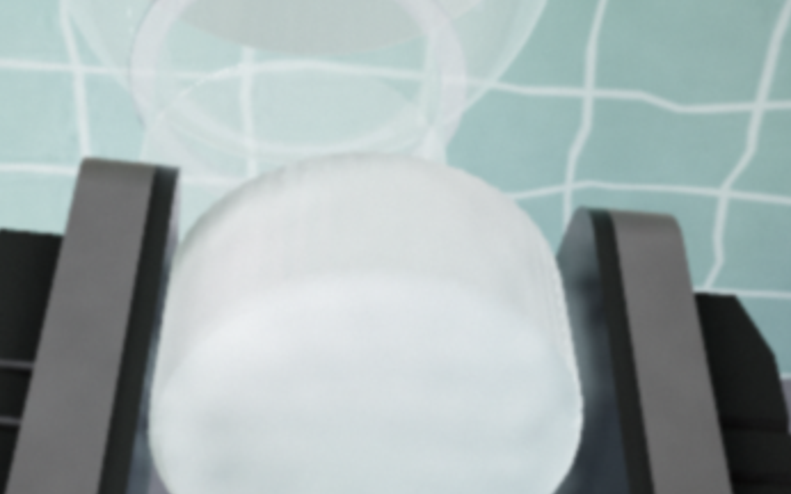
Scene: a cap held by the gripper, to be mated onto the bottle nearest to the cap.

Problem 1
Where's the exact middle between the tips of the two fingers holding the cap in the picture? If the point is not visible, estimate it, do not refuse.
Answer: [368, 326]

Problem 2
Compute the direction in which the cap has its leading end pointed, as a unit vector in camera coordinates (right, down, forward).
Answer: [-0.05, -0.59, 0.81]

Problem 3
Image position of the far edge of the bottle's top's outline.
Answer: [294, 292]

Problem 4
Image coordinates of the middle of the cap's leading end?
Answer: [363, 310]

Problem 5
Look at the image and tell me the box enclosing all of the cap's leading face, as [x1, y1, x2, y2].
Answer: [161, 148, 560, 445]

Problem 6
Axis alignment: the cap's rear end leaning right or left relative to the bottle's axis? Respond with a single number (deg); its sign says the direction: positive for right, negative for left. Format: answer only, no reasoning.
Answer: 0.7

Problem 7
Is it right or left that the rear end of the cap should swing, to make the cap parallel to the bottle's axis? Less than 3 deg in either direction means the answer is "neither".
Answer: neither

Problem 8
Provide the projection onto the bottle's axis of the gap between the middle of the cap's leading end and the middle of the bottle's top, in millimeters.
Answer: 15

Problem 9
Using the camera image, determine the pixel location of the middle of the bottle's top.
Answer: [294, 184]

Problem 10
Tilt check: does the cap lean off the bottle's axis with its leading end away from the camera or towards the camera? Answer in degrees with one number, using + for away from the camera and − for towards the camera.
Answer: 4.2

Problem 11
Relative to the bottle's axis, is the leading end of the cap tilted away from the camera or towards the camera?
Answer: Away

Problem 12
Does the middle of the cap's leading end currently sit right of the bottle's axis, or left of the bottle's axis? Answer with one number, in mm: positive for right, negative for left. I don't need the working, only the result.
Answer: 6

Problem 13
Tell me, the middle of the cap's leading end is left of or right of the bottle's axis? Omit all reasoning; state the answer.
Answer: Right

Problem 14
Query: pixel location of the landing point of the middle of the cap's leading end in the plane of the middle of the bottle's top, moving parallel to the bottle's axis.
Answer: [362, 182]
